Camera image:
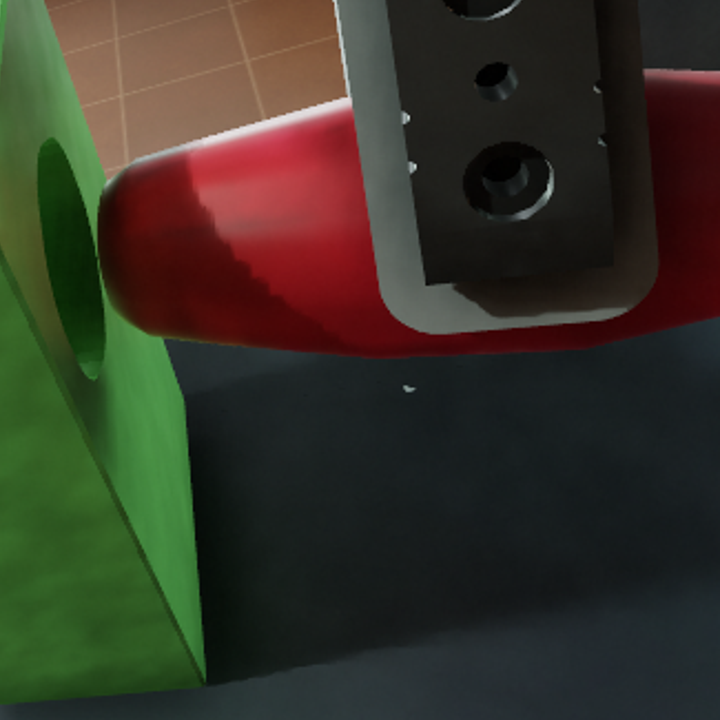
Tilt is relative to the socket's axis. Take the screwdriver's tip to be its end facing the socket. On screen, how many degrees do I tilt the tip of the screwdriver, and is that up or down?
5°, down
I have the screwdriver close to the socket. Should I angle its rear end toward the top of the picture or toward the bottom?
Top
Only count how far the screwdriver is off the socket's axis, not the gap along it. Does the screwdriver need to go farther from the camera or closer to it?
Closer to the camera, by 6.1 mm.
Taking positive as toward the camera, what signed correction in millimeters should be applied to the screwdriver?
+6.1 mm
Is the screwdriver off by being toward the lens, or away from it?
Away from the lens, 6.1 mm.
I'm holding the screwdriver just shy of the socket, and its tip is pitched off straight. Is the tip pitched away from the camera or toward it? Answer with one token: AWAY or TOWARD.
AWAY
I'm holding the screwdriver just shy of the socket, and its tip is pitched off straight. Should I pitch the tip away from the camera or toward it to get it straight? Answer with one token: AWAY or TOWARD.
TOWARD
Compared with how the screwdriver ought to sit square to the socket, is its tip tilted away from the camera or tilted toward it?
Away from the camera
